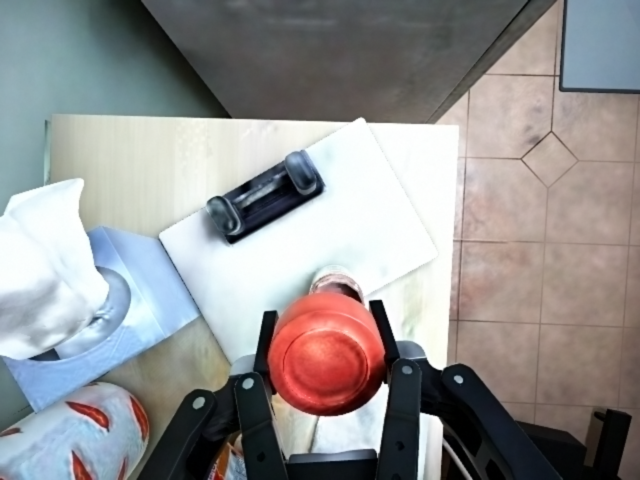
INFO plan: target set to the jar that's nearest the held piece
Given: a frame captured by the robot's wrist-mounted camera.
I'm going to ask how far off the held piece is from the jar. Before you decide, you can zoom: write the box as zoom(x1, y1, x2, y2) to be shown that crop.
zoom(200, 180, 440, 420)
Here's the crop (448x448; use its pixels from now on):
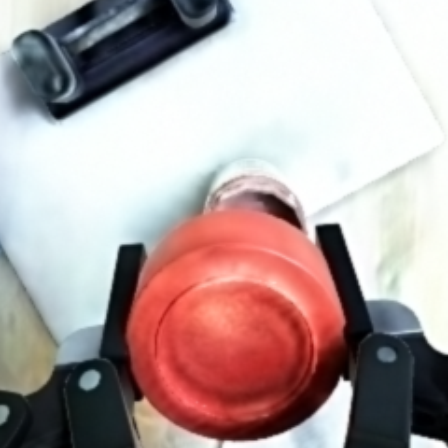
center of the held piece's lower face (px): [236, 303]
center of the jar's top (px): [255, 240]
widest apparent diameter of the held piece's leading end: 200 px
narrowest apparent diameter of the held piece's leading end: 181 px
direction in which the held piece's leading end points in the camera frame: [0.02, -0.19, 0.98]

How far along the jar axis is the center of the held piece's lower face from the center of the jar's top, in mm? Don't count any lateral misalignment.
Hard to tell from this far: about 79 to 105 mm. A closer look would settle it.
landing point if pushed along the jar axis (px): [236, 220]
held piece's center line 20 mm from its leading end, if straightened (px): [236, 335]

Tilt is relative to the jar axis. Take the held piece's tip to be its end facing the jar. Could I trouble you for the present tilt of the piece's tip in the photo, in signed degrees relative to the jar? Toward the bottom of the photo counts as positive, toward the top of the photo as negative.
-10°

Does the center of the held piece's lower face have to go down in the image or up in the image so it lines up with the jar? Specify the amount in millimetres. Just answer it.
down, 9.4 mm

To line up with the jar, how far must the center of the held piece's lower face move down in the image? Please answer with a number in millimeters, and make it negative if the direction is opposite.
9.4
